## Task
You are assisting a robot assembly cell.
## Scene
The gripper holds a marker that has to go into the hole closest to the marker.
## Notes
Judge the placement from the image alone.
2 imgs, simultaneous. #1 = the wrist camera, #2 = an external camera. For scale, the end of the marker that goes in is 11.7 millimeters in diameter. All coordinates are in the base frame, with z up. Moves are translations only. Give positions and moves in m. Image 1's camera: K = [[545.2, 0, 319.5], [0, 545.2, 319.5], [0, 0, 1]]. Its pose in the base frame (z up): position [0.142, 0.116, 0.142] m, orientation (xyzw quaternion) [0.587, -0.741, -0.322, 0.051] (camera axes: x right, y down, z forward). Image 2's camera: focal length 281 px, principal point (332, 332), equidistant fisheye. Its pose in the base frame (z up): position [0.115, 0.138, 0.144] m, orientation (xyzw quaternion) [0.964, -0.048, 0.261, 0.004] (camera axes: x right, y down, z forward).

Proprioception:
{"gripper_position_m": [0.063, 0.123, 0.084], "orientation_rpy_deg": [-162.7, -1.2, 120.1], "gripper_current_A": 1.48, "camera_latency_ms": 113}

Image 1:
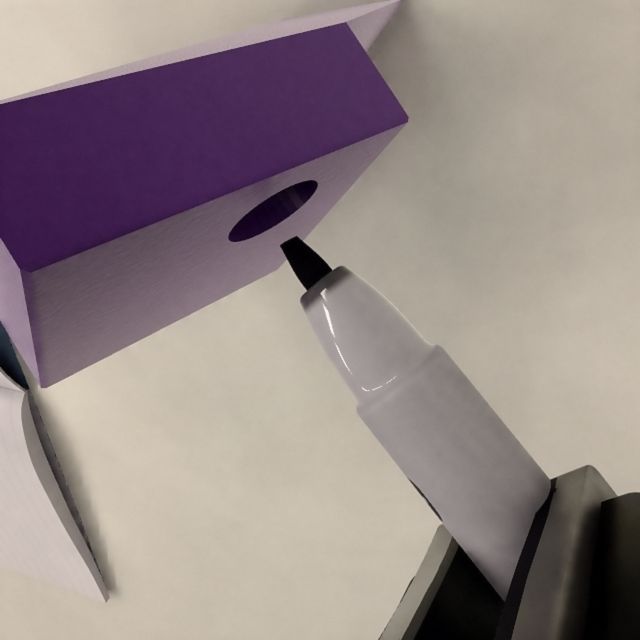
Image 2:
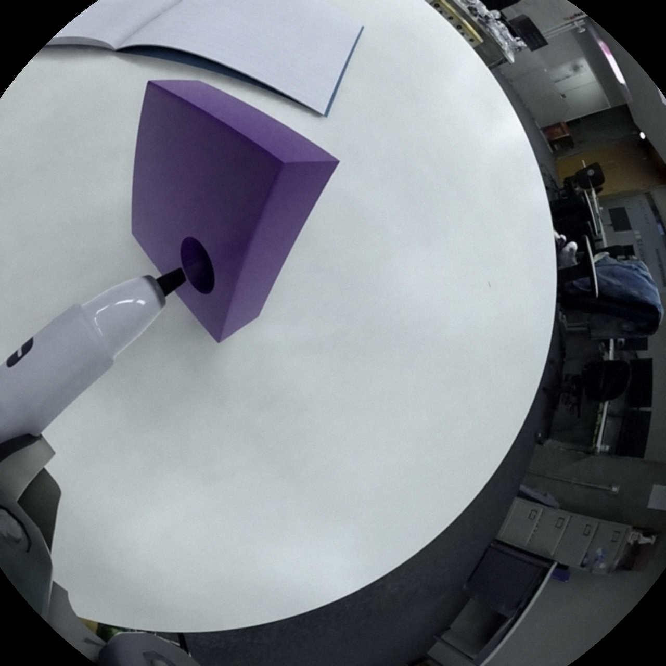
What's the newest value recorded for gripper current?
1.48 A
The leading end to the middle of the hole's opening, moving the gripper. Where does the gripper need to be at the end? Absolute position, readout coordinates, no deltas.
[0.066, 0.125, 0.080]
